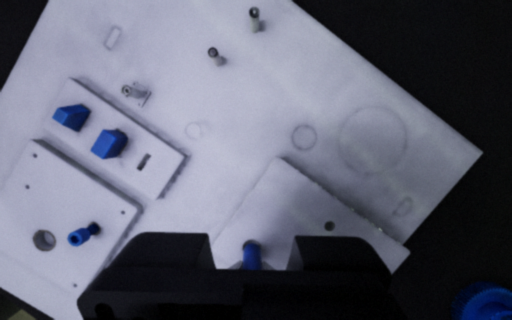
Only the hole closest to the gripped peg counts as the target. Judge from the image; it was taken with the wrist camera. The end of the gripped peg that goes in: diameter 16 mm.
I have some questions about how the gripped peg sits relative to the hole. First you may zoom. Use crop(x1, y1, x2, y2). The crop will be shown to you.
crop(200, 200, 300, 300)
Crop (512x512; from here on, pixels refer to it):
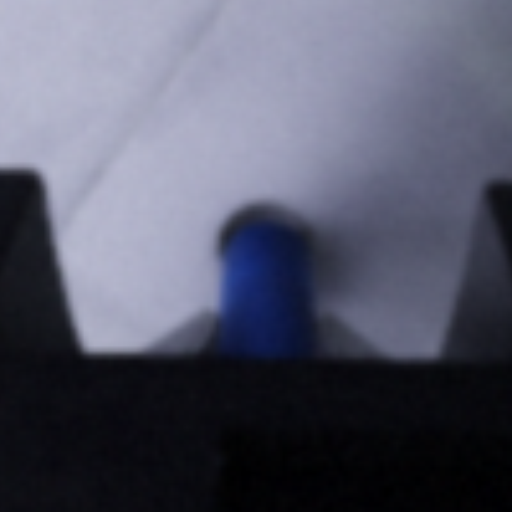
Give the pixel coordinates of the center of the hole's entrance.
(266, 248)
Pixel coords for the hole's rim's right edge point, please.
(314, 250)
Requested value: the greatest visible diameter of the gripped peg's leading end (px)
92
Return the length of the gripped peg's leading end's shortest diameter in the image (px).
85
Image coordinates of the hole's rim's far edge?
(264, 292)
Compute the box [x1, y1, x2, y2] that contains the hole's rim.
[219, 203, 313, 292]
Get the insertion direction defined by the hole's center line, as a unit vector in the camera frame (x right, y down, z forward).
[0.01, -0.12, 0.99]
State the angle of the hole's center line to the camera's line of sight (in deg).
32.2
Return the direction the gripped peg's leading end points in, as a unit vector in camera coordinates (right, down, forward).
[0.00, -0.13, 0.99]
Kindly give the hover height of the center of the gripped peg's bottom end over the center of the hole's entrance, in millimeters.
2
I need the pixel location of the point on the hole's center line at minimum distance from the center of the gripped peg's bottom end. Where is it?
(266, 254)
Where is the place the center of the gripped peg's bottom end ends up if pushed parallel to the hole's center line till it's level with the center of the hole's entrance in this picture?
(268, 256)
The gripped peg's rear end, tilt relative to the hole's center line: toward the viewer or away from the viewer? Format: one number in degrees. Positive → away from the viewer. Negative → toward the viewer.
0.2
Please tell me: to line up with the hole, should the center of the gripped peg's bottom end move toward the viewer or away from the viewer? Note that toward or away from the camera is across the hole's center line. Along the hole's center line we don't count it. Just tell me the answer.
toward
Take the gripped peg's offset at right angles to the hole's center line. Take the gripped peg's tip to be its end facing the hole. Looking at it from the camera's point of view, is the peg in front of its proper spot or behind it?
behind
